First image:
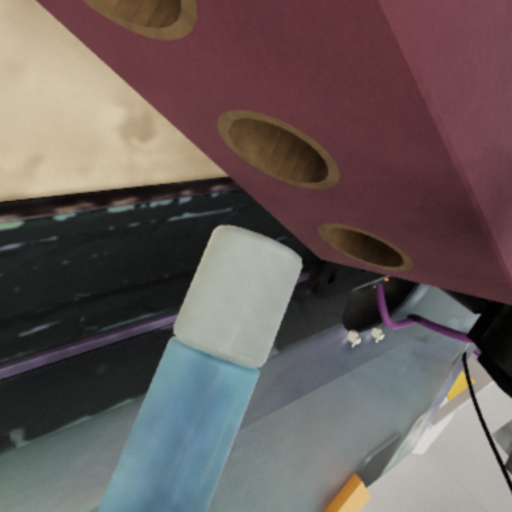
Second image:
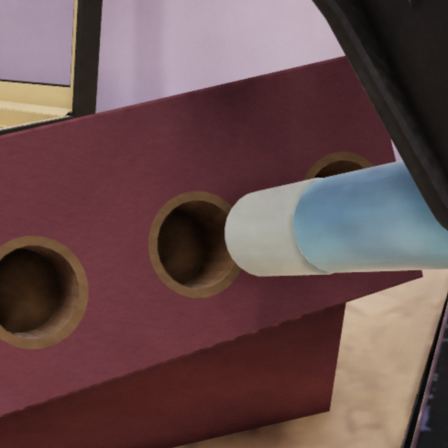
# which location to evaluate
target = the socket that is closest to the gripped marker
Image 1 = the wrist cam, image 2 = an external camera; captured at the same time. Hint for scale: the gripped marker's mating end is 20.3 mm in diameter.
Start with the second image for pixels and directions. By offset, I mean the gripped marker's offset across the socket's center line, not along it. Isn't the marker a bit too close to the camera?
No
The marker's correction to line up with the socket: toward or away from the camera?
Toward
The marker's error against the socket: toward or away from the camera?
Away
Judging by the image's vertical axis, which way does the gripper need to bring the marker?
Down
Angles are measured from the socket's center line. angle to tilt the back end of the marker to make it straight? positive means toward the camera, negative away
+5.8°
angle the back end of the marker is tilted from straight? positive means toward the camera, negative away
-5.8°
